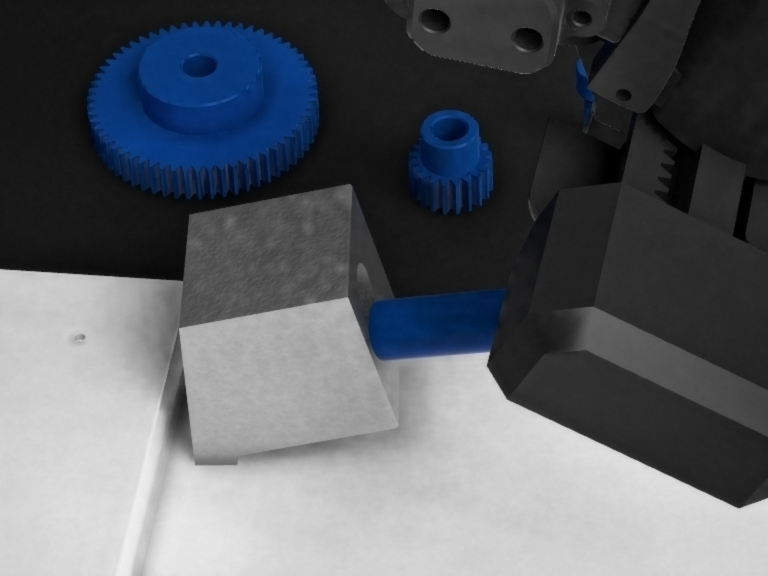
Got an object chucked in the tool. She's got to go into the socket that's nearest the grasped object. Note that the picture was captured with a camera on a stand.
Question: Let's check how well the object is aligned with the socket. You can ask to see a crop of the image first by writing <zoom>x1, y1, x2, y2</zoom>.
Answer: <zoom>270, 220, 530, 480</zoom>
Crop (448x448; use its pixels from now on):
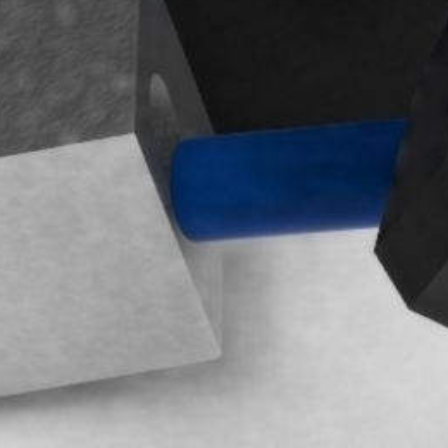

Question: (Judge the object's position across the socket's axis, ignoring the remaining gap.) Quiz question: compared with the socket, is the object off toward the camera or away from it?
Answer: Toward it

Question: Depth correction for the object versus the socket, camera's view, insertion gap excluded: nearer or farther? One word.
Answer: farther

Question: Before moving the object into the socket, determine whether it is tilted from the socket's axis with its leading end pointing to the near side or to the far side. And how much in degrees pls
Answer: 11° to the far side

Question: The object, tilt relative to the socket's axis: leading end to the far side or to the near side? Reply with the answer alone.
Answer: Far side

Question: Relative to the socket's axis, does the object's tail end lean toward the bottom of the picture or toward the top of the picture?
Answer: Down

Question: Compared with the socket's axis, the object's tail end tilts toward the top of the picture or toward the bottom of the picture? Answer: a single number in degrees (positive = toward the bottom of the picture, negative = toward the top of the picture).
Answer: 5
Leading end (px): (186, 190)
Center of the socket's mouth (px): (167, 136)
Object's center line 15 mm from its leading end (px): (288, 182)
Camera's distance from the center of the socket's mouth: 72.5 cm
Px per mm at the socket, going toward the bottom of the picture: 7.3
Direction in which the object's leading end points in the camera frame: [-0.92, 0.08, 0.38]
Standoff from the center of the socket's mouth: 2 mm
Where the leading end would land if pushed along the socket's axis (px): (174, 193)
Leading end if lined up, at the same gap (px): (178, 134)
